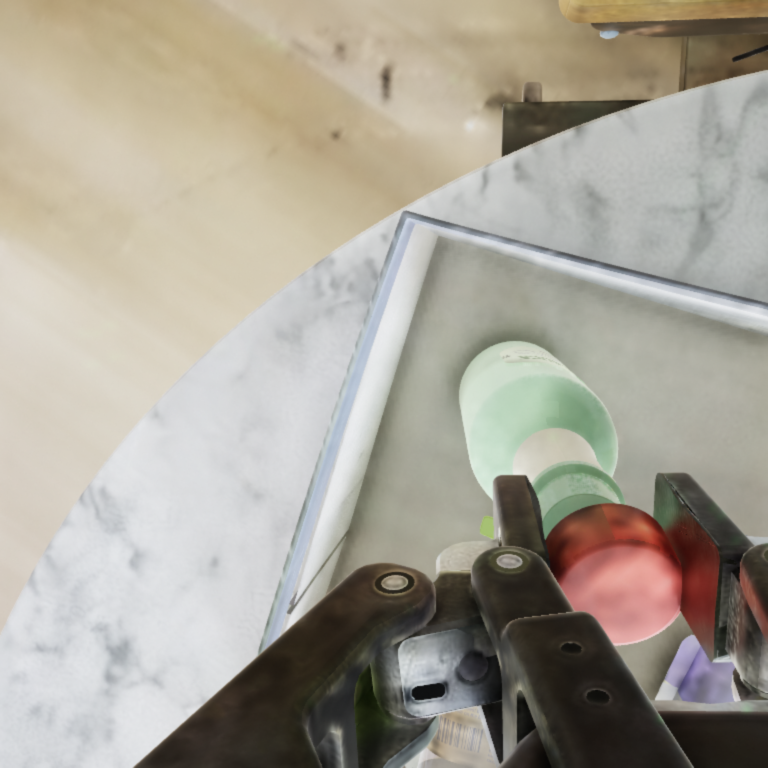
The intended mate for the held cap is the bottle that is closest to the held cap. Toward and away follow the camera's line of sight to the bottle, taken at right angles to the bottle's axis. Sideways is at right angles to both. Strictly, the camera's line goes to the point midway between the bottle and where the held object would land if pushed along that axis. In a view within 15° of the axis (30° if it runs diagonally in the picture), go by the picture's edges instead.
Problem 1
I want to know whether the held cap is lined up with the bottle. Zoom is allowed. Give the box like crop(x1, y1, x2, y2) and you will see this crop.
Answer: crop(500, 440, 700, 640)
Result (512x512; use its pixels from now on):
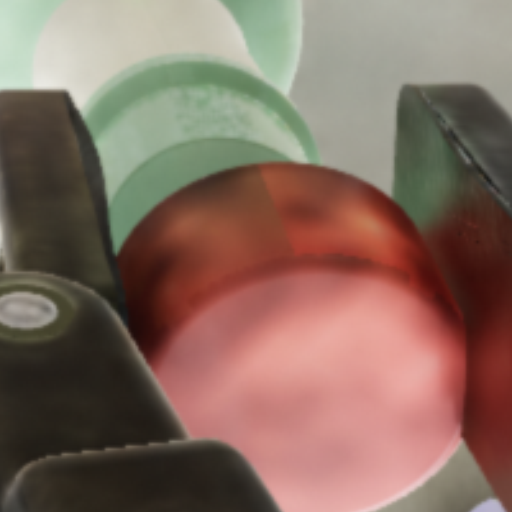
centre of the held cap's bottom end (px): [267, 295]
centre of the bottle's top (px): [220, 253]
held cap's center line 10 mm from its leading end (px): [297, 372]
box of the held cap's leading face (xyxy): [105, 161, 431, 422]
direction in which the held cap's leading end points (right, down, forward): [0.03, -0.39, 0.92]
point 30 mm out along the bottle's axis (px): [273, 393]
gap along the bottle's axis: 12 mm
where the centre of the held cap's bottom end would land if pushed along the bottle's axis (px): [246, 245]
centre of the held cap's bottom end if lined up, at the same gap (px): [239, 303]
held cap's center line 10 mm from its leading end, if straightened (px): [287, 342]
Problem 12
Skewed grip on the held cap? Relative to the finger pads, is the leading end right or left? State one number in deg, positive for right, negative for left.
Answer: -1
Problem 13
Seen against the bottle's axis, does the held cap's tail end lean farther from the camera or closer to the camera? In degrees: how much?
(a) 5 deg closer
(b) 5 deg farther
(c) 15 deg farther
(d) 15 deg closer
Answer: c
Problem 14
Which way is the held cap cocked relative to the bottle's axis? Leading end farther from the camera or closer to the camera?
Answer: closer
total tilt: 15 deg
